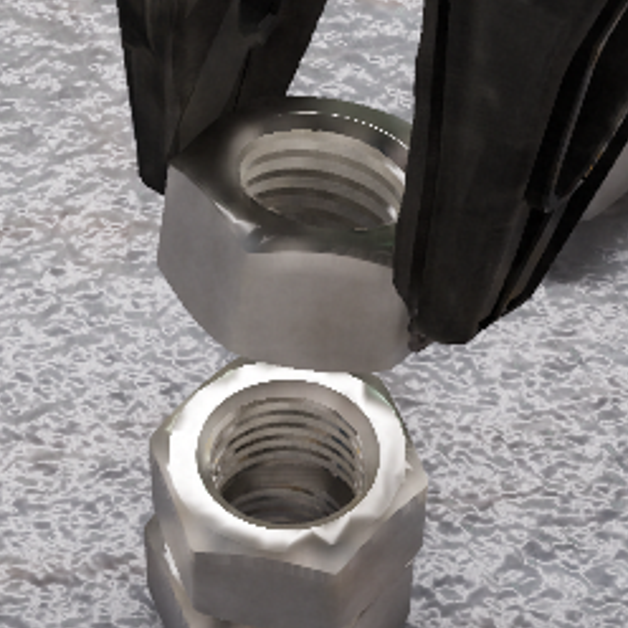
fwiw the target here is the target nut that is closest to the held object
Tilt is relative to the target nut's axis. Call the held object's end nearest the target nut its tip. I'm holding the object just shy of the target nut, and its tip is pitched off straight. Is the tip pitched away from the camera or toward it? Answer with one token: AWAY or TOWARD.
TOWARD

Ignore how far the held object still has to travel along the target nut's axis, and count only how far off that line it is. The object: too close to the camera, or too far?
Too far

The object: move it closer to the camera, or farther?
Closer

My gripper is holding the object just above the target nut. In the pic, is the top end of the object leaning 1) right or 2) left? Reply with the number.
1

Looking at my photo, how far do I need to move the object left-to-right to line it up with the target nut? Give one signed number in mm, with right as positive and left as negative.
-1 mm
